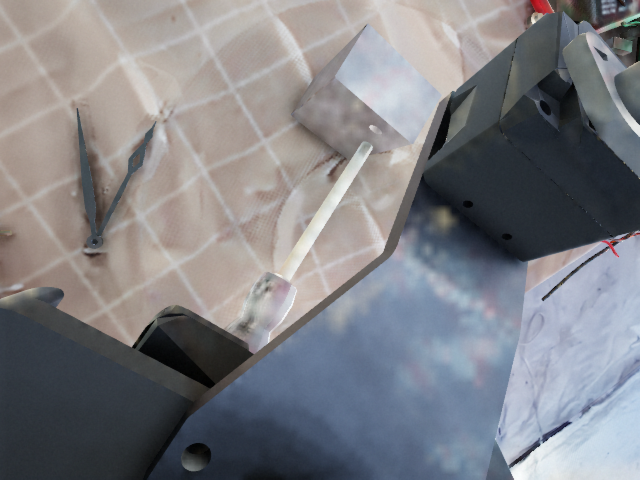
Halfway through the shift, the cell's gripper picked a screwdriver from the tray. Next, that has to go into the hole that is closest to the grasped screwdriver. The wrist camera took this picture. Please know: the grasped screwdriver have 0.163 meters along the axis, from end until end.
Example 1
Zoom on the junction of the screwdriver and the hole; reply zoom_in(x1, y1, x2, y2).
zoom_in(300, 90, 400, 190)
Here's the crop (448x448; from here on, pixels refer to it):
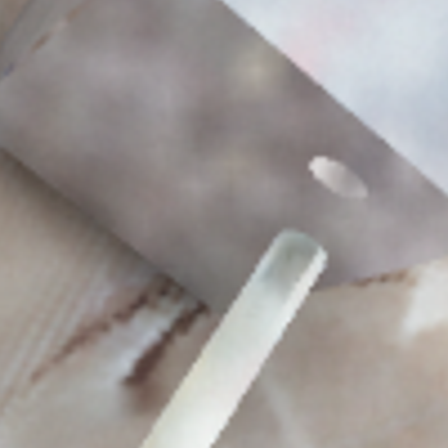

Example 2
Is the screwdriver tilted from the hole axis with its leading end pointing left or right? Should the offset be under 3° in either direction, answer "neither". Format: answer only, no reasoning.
neither

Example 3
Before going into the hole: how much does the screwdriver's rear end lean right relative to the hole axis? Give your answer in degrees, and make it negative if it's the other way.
+1

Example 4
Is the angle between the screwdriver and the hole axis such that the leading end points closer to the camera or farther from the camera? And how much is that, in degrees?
Farther, 14°

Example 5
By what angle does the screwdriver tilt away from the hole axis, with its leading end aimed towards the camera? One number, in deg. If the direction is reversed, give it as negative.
-14
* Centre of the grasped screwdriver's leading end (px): (301, 250)
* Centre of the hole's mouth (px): (338, 178)
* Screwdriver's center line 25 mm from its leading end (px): (202, 419)
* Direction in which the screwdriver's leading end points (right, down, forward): [0.47, -0.82, 0.33]
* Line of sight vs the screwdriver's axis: 54°

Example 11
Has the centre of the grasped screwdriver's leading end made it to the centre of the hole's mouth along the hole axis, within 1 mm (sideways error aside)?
No
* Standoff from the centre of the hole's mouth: 9.6 mm
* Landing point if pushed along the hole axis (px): (343, 180)
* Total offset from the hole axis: 0.6 mm
